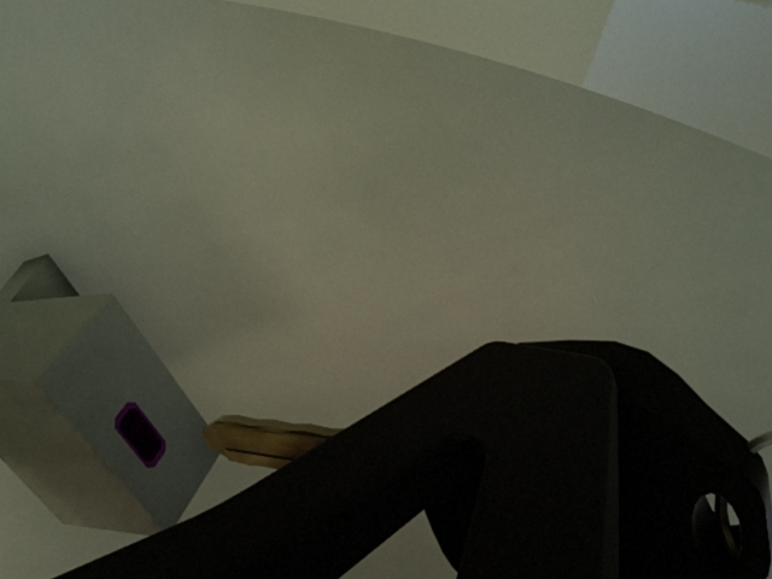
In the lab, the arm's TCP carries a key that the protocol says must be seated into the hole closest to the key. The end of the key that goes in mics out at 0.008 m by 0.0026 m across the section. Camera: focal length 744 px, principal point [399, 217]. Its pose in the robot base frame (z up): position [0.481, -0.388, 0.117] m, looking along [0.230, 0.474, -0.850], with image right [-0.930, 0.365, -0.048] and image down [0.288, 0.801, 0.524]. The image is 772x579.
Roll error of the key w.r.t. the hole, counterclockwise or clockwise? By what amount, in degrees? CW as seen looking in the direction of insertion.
clockwise, 12 deg

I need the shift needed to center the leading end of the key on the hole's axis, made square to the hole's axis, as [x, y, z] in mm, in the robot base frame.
[0.1, 0.2, 0.4]

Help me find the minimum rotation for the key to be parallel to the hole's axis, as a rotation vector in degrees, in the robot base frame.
[1, -4, 2]

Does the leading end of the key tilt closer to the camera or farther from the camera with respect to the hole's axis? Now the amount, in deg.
farther, 1 deg

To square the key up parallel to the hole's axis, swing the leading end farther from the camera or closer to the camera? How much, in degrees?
closer, 1 deg

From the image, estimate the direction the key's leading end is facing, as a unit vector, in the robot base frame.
[0.93, -0.03, -0.38]

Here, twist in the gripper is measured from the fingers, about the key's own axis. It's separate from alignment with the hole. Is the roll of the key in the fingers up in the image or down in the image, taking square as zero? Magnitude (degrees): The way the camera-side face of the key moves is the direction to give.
up, 12 deg

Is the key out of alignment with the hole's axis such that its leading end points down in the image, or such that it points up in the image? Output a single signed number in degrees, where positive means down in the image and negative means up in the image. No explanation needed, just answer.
-4

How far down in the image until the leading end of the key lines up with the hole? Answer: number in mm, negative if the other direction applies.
0

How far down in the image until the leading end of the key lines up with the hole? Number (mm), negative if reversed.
0

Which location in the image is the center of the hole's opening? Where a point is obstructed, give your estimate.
[141, 435]

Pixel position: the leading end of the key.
[207, 435]

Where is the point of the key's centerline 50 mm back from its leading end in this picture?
[511, 480]

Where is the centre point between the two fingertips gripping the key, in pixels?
[592, 466]

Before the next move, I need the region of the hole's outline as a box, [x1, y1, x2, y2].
[119, 408, 161, 461]

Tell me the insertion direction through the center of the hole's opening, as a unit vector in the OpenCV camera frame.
[-0.87, 0.11, 0.48]

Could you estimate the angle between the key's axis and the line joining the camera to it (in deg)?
45 deg

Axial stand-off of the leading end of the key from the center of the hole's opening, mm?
14 mm

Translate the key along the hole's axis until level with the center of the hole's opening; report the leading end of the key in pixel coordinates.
[142, 432]

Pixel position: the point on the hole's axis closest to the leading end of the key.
[207, 438]

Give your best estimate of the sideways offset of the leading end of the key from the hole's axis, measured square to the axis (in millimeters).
0 mm
